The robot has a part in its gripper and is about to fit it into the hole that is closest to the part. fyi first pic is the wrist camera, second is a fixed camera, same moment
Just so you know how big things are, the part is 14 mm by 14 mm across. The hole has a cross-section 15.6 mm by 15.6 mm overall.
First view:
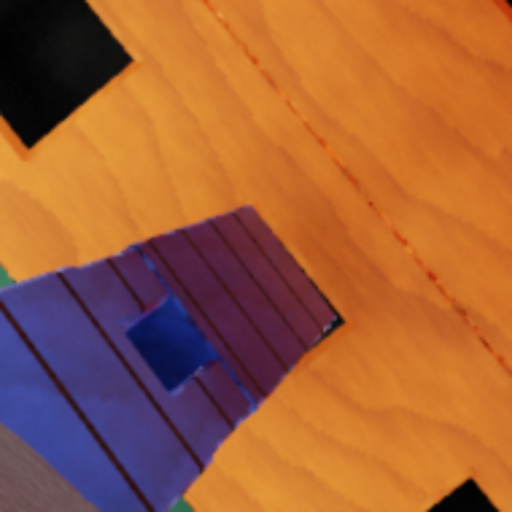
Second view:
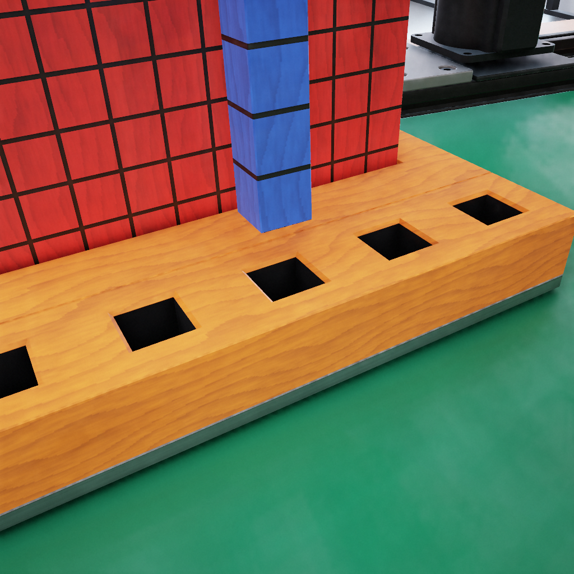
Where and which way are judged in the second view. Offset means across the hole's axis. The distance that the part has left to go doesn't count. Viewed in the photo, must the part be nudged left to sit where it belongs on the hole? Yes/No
No
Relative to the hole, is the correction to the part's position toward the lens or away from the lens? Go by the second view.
Toward the lens
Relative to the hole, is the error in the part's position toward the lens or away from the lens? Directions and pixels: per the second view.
Away from the lens
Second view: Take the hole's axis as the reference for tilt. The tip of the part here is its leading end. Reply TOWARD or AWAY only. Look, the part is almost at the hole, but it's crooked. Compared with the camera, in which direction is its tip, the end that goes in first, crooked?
TOWARD
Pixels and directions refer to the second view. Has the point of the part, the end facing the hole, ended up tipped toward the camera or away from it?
Toward the camera
